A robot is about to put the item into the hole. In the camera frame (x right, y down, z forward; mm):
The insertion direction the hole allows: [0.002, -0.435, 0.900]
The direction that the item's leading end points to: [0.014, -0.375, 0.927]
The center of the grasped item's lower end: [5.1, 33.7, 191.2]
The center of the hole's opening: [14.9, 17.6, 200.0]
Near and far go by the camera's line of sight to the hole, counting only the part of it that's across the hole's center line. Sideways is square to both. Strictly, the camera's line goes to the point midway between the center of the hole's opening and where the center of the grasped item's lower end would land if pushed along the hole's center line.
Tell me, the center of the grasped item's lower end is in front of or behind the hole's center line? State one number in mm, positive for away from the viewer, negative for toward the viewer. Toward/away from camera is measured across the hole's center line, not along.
10

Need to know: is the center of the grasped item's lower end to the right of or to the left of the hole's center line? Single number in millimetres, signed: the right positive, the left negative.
-11

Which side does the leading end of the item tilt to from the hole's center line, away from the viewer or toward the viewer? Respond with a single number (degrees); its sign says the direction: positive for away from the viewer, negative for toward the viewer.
3.8
